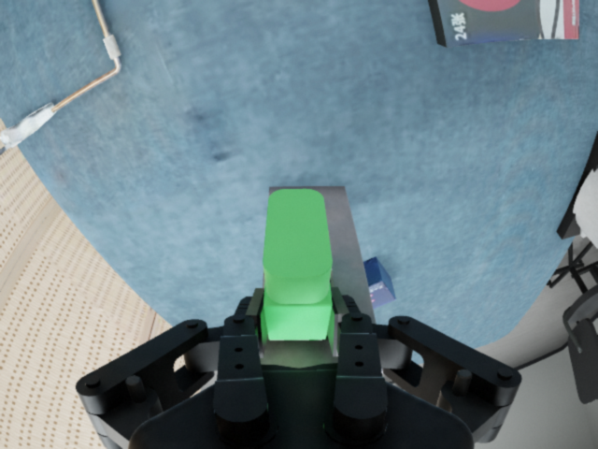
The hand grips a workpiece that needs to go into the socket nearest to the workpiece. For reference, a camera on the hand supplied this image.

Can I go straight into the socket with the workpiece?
Not yet. Move the workpiece 8 mm right and 4 mm to the far side. Then slide it straight in.
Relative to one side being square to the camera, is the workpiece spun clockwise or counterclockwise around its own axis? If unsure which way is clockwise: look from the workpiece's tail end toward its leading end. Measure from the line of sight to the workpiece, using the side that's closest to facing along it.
Counterclockwise
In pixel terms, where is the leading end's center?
(296, 294)
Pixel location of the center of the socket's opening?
(309, 293)
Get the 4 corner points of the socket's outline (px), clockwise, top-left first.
(283, 255), (330, 254), (340, 339), (283, 341)
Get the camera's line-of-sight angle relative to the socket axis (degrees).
33
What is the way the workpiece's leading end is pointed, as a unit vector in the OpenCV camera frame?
[-0.02, 0.74, 0.67]
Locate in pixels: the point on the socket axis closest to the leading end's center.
(309, 289)
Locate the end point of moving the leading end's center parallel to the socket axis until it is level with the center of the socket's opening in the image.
(296, 298)
